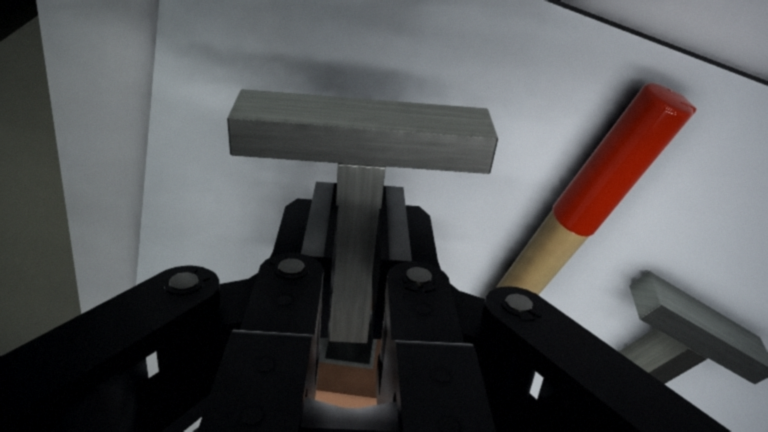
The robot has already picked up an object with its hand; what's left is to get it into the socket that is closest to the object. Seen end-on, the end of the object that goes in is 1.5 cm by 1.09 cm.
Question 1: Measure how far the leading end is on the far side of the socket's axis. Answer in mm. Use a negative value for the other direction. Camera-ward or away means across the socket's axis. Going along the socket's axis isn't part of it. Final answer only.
0
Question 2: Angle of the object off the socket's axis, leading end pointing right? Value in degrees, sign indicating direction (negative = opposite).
-0.7
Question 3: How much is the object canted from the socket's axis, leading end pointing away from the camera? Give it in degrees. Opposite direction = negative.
-3.2
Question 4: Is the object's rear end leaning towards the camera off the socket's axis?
No
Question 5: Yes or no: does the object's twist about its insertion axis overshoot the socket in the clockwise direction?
No
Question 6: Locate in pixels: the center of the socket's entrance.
[349, 335]
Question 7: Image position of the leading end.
[349, 323]
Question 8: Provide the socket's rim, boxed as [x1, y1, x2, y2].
[319, 308, 376, 364]
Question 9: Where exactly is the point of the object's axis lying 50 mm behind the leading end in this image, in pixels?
[360, 182]
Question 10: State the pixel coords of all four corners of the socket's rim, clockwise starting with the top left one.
[330, 308], [376, 314], [369, 364], [319, 357]
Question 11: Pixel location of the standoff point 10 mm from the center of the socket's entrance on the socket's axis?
[350, 313]
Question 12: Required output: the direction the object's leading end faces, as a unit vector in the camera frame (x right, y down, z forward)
[-0.09, 0.80, 0.59]
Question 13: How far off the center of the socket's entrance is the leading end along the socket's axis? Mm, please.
6 mm
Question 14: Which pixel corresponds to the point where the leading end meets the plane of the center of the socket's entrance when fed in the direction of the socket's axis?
[348, 335]
